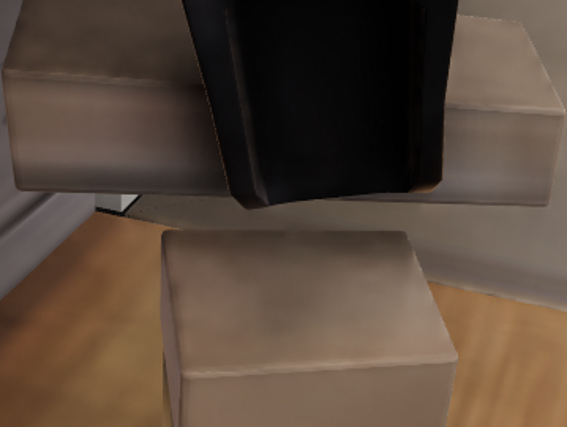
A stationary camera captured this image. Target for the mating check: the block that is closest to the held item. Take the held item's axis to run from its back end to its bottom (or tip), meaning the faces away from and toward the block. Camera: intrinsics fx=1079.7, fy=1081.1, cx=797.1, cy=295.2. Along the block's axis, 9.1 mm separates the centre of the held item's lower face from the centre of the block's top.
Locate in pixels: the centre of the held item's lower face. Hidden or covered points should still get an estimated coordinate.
(303, 145)
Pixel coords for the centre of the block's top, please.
(309, 291)
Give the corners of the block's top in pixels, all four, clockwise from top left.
(159, 225), (408, 227), (463, 358), (177, 375)
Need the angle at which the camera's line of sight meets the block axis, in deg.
55.3
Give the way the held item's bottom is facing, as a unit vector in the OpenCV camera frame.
[-0.27, 0.81, 0.52]
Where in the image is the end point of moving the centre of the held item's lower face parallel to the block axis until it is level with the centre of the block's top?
(298, 204)
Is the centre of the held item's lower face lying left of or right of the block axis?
left
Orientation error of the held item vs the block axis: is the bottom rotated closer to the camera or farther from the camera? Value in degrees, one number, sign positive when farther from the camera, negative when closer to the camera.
1.2
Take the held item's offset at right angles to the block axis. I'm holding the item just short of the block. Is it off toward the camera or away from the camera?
It's off away from the camera.
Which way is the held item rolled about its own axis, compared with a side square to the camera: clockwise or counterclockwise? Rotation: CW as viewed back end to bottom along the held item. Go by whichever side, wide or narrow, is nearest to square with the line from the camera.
counterclockwise
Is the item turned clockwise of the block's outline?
Yes.
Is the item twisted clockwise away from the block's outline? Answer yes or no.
Yes
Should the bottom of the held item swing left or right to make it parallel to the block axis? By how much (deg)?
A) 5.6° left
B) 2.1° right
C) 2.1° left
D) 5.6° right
C
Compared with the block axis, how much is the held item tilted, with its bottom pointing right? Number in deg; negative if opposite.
2.1
